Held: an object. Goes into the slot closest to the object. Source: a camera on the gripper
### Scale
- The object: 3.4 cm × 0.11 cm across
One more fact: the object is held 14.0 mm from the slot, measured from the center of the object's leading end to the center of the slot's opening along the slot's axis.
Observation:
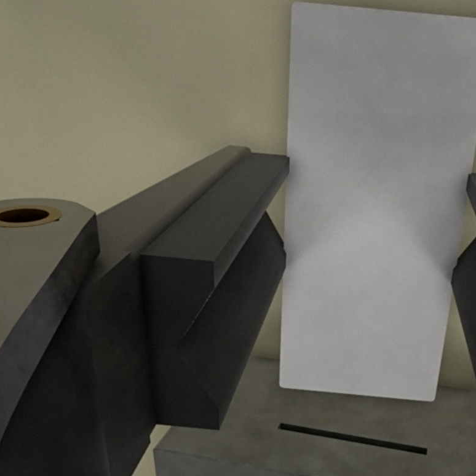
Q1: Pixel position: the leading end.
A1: x=356, y=393
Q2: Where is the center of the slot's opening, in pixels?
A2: x=351, y=438
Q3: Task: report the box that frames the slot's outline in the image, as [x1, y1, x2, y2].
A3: [277, 422, 427, 455]
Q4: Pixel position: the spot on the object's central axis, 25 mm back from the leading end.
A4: x=367, y=287
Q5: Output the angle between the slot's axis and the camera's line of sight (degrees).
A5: 51.0
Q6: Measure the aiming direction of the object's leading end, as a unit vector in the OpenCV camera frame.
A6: [-0.08, 0.91, 0.40]
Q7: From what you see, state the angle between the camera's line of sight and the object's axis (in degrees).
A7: 58.4
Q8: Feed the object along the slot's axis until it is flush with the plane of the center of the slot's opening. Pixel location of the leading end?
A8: x=352, y=443
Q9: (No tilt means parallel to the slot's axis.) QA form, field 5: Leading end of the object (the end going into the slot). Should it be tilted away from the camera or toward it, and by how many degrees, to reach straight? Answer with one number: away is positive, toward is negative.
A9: 3.0°
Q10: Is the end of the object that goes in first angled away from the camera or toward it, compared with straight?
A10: toward
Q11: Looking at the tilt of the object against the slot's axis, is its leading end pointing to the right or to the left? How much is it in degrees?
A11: 0.9 degrees left
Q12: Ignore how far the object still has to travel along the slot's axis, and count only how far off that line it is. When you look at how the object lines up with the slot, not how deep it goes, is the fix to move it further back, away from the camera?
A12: Yes
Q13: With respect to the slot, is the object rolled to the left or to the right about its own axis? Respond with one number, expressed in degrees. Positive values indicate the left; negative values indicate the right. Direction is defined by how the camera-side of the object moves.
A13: -8.3
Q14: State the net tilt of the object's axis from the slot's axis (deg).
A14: 3.1
